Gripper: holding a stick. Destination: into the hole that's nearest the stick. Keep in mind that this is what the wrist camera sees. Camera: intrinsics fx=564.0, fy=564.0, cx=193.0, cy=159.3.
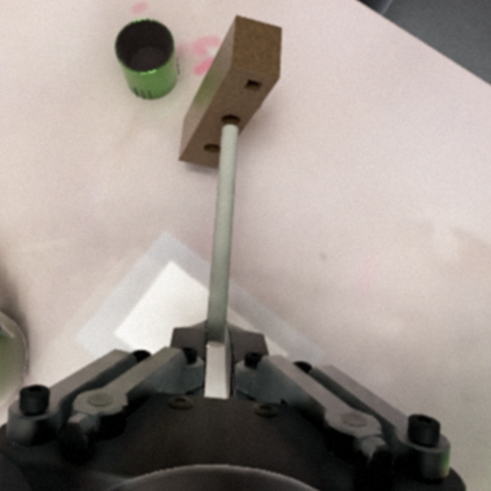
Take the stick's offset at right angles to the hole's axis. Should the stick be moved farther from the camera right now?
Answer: Yes

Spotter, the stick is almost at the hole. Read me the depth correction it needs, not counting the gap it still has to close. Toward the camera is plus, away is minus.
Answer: -2.9 mm

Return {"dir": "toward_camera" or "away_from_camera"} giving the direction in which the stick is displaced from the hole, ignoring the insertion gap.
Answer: {"dir": "toward_camera"}

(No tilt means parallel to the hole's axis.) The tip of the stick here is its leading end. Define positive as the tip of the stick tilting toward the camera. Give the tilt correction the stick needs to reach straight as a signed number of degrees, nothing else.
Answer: 5.3

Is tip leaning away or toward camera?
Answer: away
